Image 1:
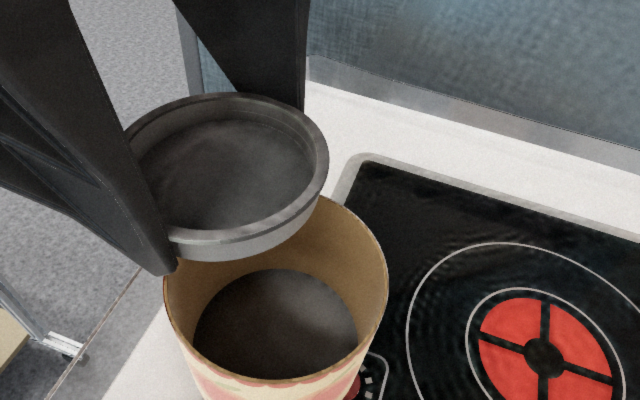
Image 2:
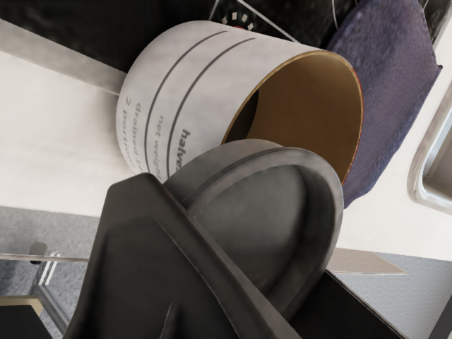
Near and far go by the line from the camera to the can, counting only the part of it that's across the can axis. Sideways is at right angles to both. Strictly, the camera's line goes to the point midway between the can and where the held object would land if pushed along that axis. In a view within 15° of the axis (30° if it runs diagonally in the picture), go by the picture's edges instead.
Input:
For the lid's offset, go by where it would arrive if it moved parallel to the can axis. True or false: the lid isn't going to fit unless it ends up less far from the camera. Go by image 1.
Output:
True
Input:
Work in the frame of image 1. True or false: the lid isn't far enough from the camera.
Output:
False
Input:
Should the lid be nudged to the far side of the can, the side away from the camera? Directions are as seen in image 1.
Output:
No
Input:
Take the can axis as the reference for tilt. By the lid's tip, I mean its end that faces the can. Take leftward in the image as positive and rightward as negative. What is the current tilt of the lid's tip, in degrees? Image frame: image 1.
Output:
-2.0°
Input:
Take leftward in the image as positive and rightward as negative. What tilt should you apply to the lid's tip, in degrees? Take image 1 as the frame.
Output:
2.0°
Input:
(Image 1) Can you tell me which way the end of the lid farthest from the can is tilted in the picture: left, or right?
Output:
Left
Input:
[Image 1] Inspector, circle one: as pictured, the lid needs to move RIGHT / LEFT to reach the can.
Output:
Right
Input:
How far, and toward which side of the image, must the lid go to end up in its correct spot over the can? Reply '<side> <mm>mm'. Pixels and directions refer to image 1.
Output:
right 14.6mm
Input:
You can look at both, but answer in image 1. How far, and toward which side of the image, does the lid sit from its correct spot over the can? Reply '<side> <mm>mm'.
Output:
left 14.6mm
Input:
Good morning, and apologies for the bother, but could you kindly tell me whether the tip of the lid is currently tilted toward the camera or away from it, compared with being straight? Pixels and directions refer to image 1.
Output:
Toward
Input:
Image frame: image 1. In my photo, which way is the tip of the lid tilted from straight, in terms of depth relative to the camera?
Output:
Toward the camera
